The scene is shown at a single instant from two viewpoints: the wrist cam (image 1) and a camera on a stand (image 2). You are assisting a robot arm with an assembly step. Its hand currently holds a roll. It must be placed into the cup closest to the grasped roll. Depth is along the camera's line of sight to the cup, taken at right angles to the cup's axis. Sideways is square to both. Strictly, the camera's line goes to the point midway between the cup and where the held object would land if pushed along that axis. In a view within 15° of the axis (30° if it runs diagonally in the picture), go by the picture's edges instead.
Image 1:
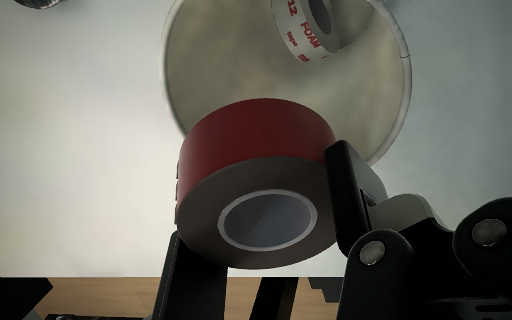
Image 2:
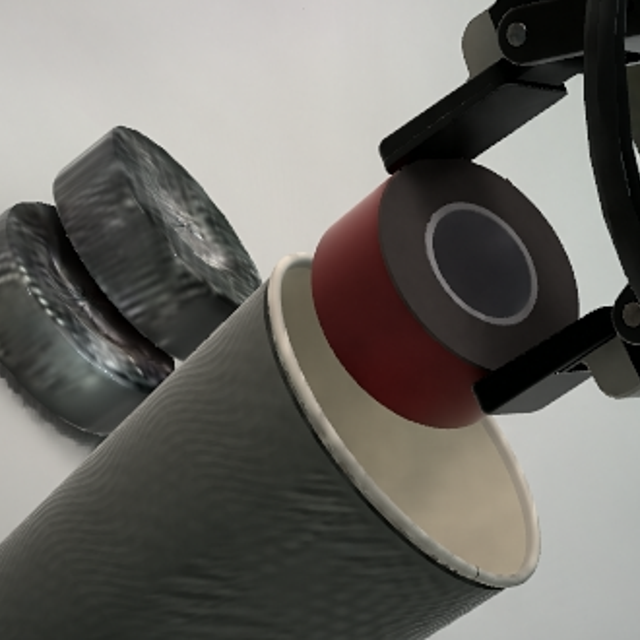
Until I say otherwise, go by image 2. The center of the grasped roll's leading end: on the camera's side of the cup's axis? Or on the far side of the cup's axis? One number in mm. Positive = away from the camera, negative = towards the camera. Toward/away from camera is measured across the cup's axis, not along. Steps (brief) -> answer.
Image 2: leading end at (411, 317), cup at (407, 417)
Image 1: leading end at (257, 161), cup at (275, 91)
Let g be the gap along the axis, d the offset away from image 2's camera, and s the offset downward in image 2
s ≈ -16.2 mm
In image 2 it looks 14.0 mm out along the axis: 0.94 g + 0.35 d = 14.0
In image 1 it looks 5.5 mm across the axis (right is positive): -0.99 d + 0.11 s = 5.5
Solving: g = 17.6 mm, d = -7.4 mm
Answer: -7.4
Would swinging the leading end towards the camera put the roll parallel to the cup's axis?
yes
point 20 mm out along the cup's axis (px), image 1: (261, 118)
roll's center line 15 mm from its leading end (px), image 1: (262, 195)
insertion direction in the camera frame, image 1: [0.25, -0.55, 0.80]
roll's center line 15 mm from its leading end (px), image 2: (452, 285)
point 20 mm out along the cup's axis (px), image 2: (475, 363)
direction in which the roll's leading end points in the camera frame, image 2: [-0.57, 0.48, 0.66]
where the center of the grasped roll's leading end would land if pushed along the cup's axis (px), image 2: (351, 366)
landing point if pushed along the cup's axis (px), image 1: (269, 135)
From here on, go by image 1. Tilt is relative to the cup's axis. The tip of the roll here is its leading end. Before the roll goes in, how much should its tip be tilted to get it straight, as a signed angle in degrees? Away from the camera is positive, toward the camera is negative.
+3°
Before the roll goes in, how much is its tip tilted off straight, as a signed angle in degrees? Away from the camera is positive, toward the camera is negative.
-3°
